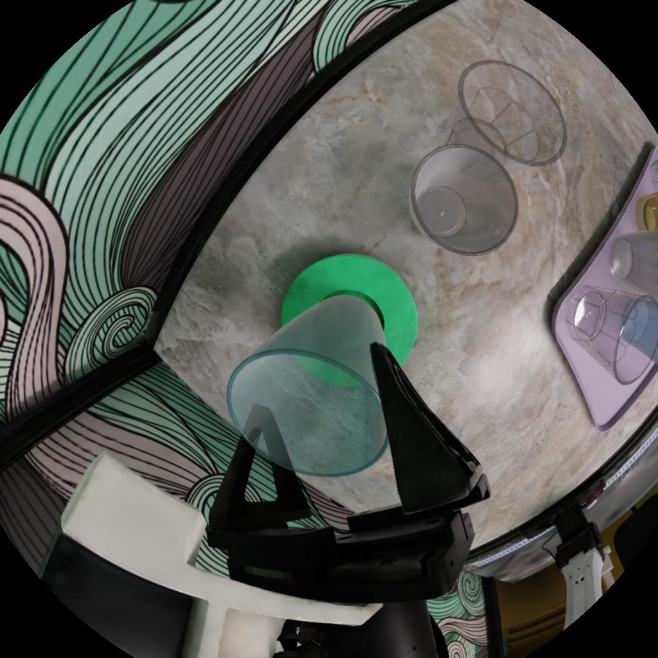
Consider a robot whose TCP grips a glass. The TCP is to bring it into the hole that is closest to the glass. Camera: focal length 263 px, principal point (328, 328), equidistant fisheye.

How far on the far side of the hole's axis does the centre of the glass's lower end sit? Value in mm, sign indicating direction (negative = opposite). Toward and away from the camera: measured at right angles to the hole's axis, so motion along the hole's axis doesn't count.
0
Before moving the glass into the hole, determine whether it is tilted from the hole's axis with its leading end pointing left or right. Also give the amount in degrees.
0.6° right
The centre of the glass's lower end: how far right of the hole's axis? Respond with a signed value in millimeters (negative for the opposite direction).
0
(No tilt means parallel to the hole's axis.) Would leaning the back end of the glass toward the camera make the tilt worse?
No
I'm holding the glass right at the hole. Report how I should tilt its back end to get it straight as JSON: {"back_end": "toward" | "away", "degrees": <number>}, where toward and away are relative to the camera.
{"back_end": "toward", "degrees": 6.2}
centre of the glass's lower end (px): (346, 327)
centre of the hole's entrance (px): (347, 326)
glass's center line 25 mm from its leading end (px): (340, 340)
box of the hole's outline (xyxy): [311, 289, 384, 359]
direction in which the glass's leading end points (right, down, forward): [0.22, -0.40, 0.89]
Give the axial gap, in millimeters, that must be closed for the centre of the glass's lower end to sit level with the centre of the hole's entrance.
Can't tell exactly from this far: probably 0 to 16 mm. A closer look would settle it.
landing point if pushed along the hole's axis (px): (346, 326)
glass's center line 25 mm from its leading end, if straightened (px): (342, 337)
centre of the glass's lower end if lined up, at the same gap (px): (346, 327)
